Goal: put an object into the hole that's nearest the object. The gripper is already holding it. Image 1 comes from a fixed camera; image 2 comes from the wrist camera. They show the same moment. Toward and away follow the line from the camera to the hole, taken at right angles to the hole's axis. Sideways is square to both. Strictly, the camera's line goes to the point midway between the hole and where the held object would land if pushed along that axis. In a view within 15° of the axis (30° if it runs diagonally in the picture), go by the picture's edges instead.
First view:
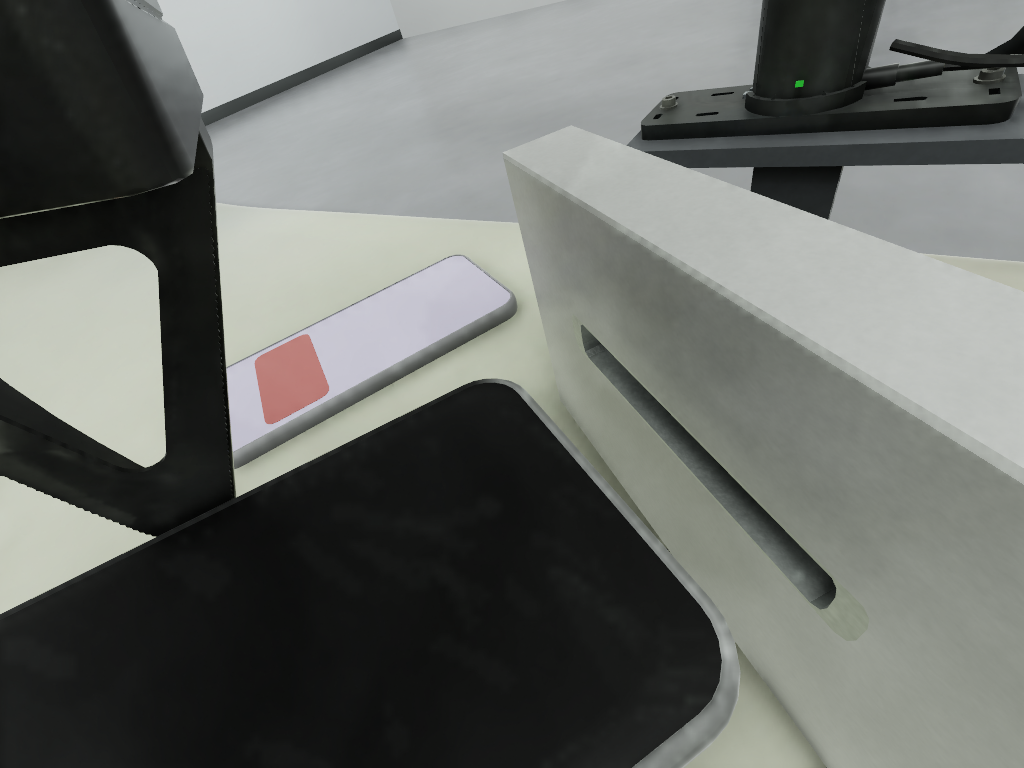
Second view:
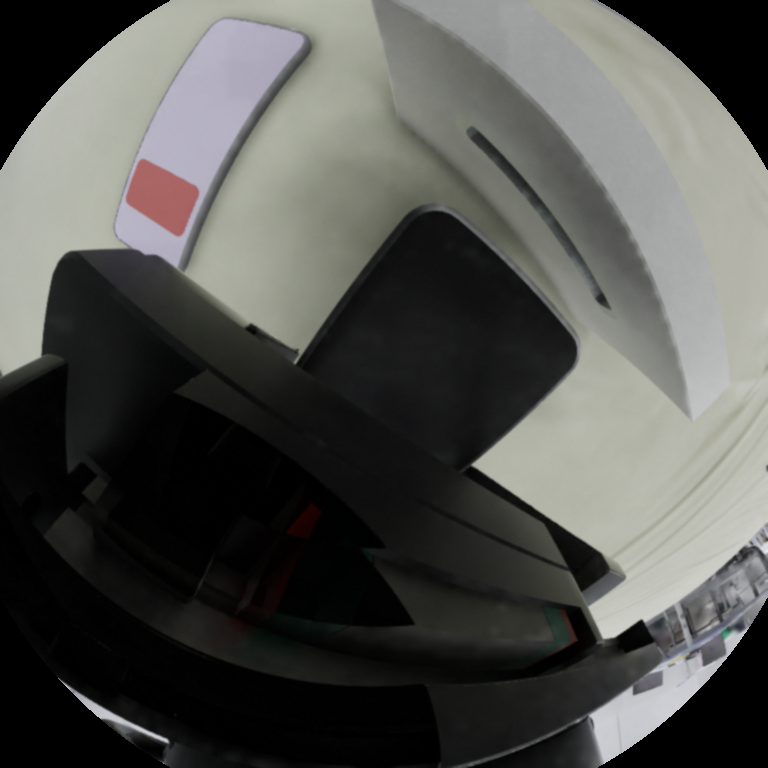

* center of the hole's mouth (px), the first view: (670, 431)
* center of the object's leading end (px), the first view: (600, 482)
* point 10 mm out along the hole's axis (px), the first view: (628, 452)
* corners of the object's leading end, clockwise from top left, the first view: (515, 373), (746, 629), (733, 653), (523, 404)
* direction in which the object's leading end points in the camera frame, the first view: [0.87, -0.44, 0.24]
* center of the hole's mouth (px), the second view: (549, 219)
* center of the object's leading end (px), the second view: (523, 272)
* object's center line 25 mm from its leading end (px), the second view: (471, 329)
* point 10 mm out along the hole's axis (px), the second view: (528, 238)
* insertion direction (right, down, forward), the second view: [0.69, -0.59, -0.42]
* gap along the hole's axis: 19.6 mm
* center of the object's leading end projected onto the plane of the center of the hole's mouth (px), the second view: (566, 235)
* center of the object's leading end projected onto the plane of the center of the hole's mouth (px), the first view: (689, 437)
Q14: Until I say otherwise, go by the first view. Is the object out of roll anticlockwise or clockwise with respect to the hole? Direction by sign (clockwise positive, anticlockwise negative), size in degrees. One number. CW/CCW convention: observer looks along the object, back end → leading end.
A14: 0
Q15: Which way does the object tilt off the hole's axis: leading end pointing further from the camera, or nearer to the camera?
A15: further
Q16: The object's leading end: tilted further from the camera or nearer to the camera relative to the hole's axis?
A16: further
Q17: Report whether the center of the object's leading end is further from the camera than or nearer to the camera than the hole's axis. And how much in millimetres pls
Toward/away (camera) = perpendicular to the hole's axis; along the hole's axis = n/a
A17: 6.9 mm nearer
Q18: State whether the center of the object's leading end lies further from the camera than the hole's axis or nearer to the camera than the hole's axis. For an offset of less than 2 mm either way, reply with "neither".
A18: nearer
